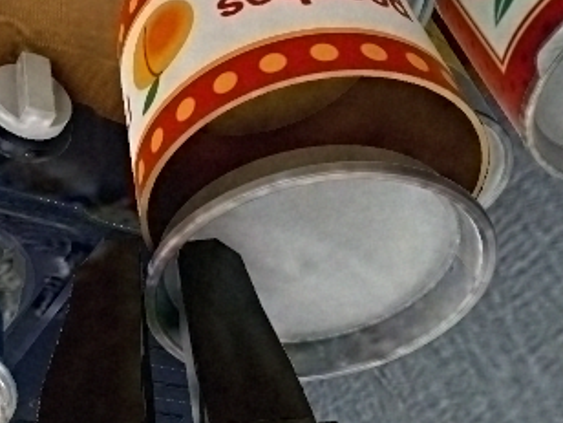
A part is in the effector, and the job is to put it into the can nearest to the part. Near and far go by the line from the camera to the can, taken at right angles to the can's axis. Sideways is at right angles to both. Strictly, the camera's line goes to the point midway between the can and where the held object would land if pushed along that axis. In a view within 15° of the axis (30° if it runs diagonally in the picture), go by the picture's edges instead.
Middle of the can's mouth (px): (312, 201)
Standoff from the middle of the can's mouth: 2.2 mm
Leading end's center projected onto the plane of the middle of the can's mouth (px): (304, 243)
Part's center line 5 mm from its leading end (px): (313, 273)
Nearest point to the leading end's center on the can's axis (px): (315, 210)
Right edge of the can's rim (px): (482, 149)
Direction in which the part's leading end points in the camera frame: [-0.06, -0.67, 0.74]
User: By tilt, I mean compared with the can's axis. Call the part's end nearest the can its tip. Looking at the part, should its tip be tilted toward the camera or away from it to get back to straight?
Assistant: toward
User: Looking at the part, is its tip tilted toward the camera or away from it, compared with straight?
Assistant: away
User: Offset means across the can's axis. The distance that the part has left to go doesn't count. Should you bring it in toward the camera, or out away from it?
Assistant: In toward the camera
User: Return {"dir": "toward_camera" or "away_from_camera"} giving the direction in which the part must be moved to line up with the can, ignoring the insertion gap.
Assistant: {"dir": "toward_camera"}
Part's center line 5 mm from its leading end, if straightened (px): (313, 274)
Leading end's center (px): (307, 252)
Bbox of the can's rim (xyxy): [147, 75, 481, 297]
